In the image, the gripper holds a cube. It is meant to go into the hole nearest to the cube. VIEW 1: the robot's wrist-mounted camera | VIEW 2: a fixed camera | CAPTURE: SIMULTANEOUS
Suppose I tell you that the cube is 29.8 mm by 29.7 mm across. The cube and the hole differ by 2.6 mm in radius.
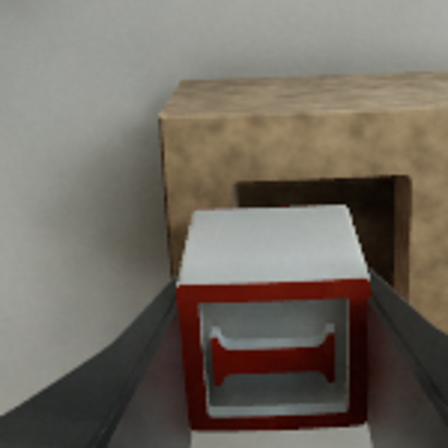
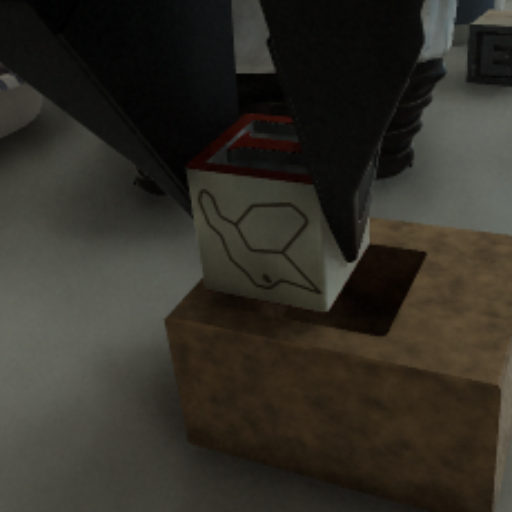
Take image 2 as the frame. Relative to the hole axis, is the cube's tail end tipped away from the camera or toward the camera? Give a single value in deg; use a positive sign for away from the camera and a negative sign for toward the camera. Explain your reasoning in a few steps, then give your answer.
If it were straight, the cube would be seen about 58° from end-on
It's seen about 56° from end-on
Its tail end leans 58 - 56 = 2° toward the camera, so its leading end points away from the camera
Final answer: -2
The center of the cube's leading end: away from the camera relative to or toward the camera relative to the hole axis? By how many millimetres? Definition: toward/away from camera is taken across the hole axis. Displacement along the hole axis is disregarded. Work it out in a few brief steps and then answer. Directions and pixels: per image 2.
Image 2: leading end at (289, 265), hole at (334, 279)
Image 1: leading end at (272, 275), hole at (323, 260)
Let g be the gap along the axis, d the offset away from image 2's camera, and s the offset to the right in image 2
s ≈ -10.0 mm
In image 2 it looks 3.8 mm out along the axis: 0.84 g + 0.55 d + 0.02 s = 3.8
In image 1 it looks 1.4 mm out along the axis: 0.43 g - 0.87 d - 0.24 s = 1.4
Solving: g = 3.0 mm, d = 2.6 mm
Final answer: away, 2.6 mm
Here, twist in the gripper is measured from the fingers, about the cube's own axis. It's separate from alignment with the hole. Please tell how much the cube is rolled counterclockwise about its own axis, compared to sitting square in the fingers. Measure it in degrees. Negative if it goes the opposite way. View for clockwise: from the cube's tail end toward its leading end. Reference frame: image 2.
-1
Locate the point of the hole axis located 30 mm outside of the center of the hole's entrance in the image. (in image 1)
(337, 335)
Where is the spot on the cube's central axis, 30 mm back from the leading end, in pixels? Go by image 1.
(276, 359)
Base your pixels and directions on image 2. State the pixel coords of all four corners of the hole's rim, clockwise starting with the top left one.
(293, 232), (428, 251), (385, 338), (232, 308)
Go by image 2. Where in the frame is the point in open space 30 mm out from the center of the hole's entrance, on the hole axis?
(327, 159)
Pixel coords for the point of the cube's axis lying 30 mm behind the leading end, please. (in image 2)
(278, 147)
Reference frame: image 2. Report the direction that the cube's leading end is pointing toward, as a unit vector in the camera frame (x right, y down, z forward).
[0.09, 0.86, 0.51]
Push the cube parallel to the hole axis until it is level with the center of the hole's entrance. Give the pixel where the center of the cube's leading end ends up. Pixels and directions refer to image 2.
(290, 275)
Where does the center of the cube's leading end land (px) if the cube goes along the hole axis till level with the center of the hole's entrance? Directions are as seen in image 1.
(272, 269)
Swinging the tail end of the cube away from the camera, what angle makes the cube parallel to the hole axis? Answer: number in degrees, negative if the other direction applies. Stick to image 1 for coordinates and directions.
-1
